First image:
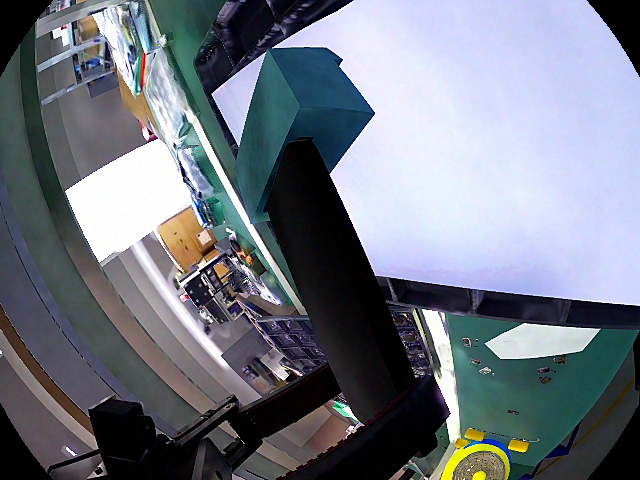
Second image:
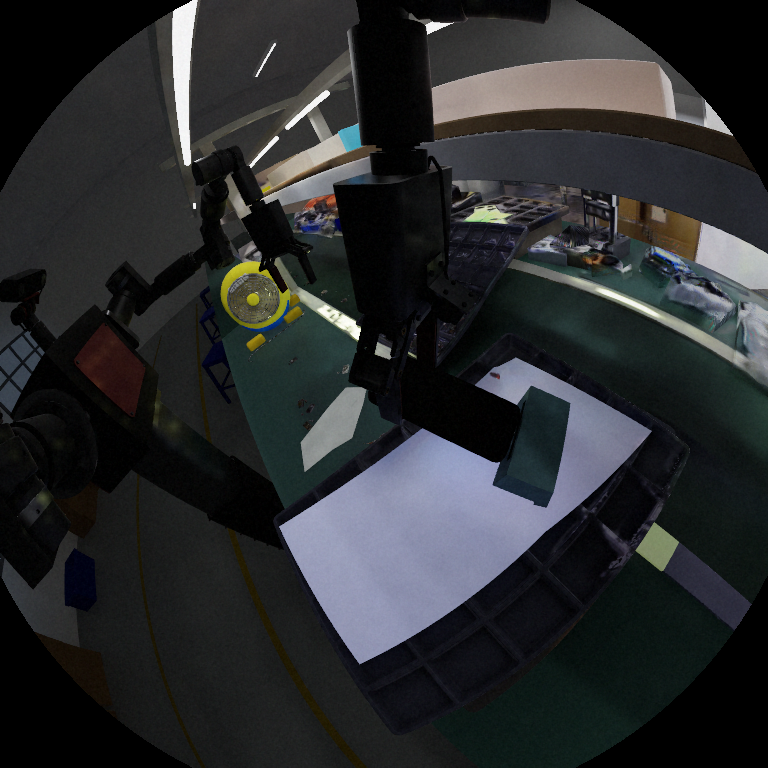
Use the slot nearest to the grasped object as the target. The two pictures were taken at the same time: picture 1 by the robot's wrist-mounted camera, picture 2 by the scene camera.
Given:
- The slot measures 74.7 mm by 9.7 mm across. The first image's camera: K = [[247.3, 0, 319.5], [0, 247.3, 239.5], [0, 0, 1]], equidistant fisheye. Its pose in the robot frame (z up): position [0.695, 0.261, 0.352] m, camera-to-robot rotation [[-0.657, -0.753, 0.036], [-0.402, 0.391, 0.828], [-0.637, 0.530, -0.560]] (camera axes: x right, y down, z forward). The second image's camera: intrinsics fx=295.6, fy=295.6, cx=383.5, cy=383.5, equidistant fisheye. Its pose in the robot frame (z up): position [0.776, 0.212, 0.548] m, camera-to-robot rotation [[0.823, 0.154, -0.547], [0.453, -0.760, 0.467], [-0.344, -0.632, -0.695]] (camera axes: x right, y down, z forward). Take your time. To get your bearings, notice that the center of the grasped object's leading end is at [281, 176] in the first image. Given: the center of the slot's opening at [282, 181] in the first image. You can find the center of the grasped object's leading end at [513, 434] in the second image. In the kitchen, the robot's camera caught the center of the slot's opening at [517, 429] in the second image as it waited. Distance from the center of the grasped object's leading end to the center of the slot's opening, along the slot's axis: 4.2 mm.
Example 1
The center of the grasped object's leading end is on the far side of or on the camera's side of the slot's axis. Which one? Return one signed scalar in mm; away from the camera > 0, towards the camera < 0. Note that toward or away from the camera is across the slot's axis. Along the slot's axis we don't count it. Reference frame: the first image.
-13
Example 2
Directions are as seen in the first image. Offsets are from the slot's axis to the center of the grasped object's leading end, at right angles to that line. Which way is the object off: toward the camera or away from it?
Toward the camera, 13 mm.
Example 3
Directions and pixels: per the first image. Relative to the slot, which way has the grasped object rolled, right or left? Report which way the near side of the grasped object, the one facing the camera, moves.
left
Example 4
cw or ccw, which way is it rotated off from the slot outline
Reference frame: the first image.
ccw
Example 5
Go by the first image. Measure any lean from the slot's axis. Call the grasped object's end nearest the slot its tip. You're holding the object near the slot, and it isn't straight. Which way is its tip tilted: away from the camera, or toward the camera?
toward
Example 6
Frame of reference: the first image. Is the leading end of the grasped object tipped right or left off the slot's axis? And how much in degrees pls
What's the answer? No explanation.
0°
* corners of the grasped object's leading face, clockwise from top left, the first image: [286, 139], [304, 136], [278, 200], [265, 203]
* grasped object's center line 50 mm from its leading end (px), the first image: [316, 263]
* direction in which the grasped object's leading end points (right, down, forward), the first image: [-0.38, -0.91, 0.16]
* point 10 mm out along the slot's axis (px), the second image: [509, 425]
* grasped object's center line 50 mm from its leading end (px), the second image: [470, 414]
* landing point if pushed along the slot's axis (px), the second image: [516, 436]
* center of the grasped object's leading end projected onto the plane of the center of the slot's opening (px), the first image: [278, 170]
